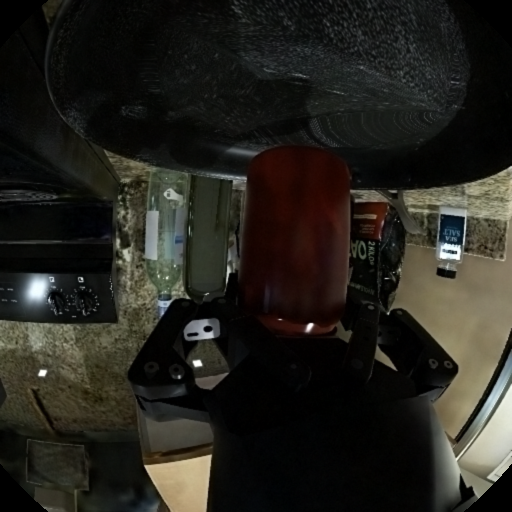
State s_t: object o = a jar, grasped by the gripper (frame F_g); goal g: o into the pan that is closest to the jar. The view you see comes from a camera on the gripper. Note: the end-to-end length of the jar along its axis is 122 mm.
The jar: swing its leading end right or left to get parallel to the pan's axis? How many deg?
Right, 1°
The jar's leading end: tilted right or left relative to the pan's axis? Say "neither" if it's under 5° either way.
neither
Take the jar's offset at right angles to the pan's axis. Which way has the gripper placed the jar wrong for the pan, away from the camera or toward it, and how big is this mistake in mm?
Away from the camera, 22 mm.
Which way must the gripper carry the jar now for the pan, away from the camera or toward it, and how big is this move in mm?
Toward the camera, 22 mm.
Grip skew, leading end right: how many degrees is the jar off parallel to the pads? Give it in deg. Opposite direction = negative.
0
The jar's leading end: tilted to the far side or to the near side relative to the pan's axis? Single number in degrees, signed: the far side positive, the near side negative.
11
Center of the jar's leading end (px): (298, 167)
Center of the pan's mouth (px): (296, 148)
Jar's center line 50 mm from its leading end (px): (295, 236)
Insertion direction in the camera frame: [0.07, -0.99, -0.14]
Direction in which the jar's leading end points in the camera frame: [0.08, -1.00, 0.05]
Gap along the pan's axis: 7 mm
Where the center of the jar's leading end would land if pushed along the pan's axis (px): (299, 159)
